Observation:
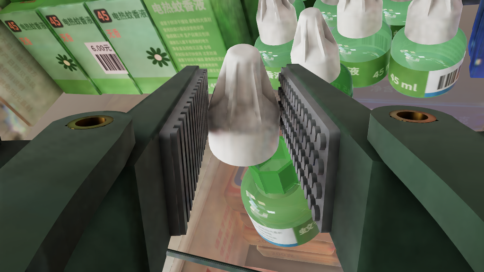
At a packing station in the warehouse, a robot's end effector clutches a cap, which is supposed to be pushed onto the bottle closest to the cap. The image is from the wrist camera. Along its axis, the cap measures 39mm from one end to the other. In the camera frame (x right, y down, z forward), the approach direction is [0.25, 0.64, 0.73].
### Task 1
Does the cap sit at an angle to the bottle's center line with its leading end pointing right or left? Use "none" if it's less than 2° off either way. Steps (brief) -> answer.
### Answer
Leading end at [243, 140]
30 mm back along its center line: [243, 75]
If it were straight, that would be at [220, 82]
The difference has a component of 23.3 px right
At about 3.09 px/mm, that's 23.3 / 3.09 = 7.5 mm
Its top leans asin(7.5 / 30) = 14° that way, so its leading end points left
=> left
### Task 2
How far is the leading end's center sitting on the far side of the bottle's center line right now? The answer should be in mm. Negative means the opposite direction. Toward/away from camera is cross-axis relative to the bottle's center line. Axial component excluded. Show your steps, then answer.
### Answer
Leading end at [243, 140], bottle at [270, 154]
Gap along the axis ≈ 16.8 mm
Pushed straight on, it lands at [253, 165]
Its miss has a component of 4.7 px to the near side
Scale that way ≈ 1.85 px/mm
Offset = 4.7 / 1.85 = 2.5 mm
=> -2.5
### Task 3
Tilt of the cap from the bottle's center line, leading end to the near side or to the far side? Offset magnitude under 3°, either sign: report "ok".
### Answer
ok
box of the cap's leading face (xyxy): [209, 117, 278, 166]
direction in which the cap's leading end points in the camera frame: [0.01, 0.72, 0.70]
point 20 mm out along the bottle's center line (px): [260, 123]
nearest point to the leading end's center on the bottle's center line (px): [262, 128]
